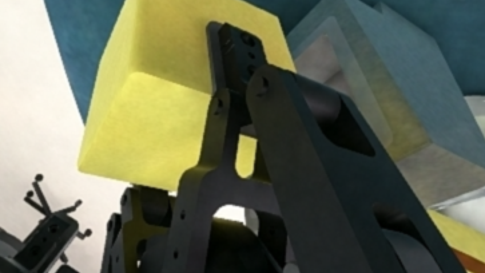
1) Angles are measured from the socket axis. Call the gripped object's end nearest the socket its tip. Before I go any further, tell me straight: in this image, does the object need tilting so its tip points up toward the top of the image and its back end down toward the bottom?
No
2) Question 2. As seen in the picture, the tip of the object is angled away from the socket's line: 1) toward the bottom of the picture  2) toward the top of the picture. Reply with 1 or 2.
2
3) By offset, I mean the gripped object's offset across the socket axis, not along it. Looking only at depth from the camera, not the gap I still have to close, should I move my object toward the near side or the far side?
Toward the far side.
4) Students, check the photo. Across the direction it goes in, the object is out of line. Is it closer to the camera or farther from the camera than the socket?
Closer
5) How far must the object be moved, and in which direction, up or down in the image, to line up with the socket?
7 mm up
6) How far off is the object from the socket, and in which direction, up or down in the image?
7 mm down
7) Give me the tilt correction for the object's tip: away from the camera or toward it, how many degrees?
Toward the camera, 4°
